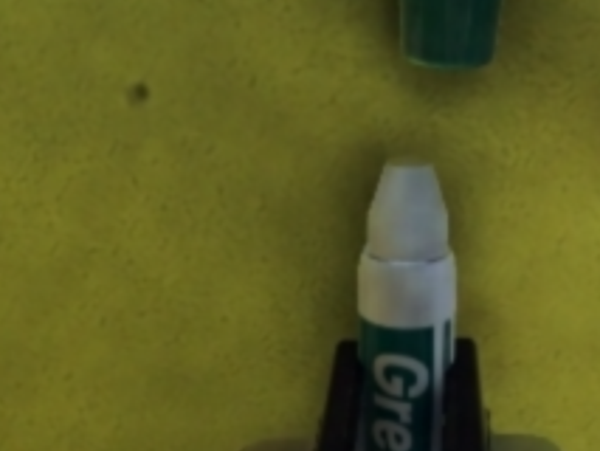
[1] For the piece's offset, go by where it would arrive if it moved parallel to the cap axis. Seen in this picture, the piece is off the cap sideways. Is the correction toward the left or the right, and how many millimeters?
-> Toward the right, 6.0 mm

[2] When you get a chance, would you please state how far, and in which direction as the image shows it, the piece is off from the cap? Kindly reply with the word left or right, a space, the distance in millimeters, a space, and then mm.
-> left 6.0 mm

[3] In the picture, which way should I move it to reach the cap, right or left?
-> right

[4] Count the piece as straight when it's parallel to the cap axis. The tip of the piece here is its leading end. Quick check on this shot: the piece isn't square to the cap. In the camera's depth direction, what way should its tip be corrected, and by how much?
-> Toward the camera, 6°

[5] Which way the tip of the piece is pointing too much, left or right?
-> It points too much to the left.
